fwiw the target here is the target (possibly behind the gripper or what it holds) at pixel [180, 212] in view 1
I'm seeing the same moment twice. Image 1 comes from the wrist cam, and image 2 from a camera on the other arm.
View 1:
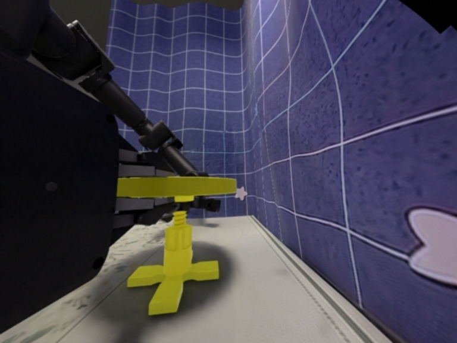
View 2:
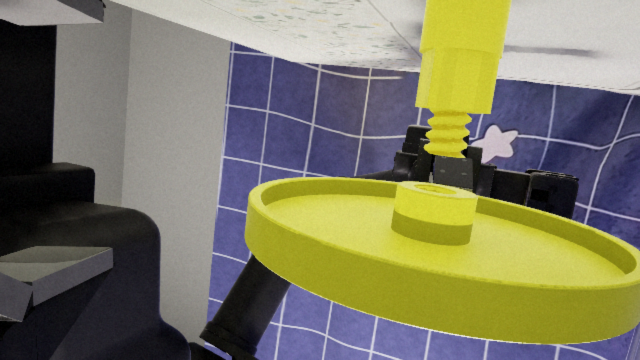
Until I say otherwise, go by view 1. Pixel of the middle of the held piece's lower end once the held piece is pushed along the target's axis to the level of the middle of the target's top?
[181, 211]

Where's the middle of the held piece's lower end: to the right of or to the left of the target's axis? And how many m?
right, 0.002 m

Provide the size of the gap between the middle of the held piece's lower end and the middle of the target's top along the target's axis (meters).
0.018 m

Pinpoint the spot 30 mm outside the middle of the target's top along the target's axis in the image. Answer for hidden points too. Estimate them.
[180, 193]

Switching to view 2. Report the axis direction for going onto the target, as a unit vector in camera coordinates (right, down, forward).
[0.12, -0.98, -0.15]

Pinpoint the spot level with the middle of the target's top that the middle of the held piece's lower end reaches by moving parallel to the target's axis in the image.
[442, 155]

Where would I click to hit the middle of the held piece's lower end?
[437, 189]

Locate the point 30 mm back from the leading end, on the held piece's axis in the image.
[427, 244]

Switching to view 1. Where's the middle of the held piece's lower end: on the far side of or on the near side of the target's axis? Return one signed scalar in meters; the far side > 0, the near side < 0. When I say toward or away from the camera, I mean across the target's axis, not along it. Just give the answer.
+0.008

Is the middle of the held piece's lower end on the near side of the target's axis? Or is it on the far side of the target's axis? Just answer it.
far side

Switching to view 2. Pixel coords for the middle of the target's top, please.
[445, 154]

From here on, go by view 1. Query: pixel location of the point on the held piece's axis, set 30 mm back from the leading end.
[181, 183]

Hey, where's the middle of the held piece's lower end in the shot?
[181, 200]

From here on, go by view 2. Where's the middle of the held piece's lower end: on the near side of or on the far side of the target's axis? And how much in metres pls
Unclear from this view: somewhere between 0.011 m to the near side and 0.005 m to the far side. I'd look again from closer, or from another side.
